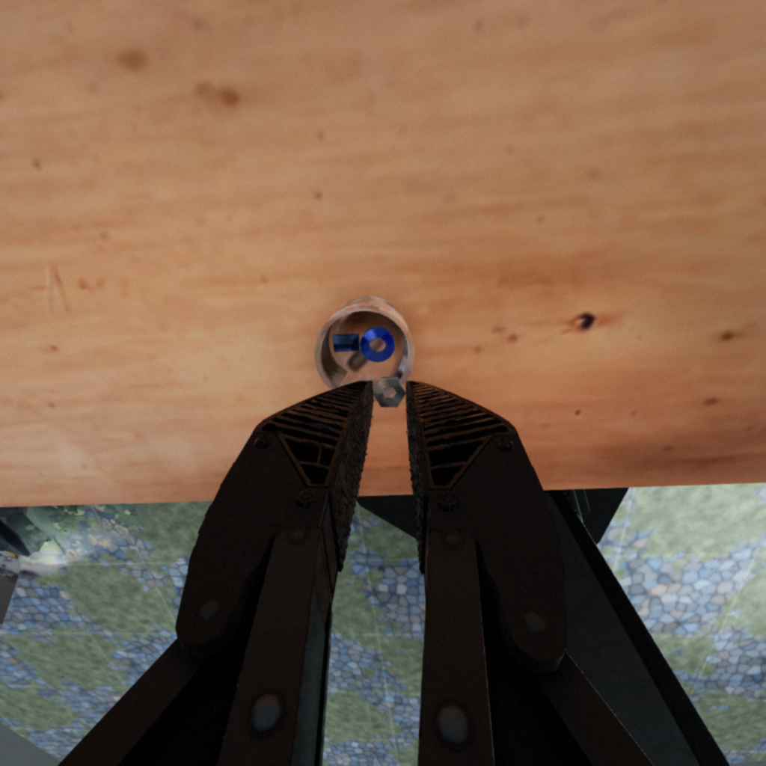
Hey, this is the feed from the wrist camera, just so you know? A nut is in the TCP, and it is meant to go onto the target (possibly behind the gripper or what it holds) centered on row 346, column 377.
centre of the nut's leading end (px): (389, 390)
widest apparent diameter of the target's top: 35 px
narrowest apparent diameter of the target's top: 33 px
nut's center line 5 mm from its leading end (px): (389, 393)
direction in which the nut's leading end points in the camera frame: [0.05, -0.20, 0.98]
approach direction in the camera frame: [0.06, -0.40, 0.91]
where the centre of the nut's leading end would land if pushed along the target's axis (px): (391, 368)
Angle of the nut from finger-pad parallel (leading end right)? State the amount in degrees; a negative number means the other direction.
0
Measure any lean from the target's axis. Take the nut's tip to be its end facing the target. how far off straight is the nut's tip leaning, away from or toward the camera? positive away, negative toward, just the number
+12°
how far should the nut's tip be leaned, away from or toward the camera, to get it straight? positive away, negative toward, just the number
-12°
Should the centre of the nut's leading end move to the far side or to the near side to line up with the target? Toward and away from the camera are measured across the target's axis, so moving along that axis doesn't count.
near side
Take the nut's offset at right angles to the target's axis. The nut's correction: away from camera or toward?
Toward the camera.
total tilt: 12 degrees
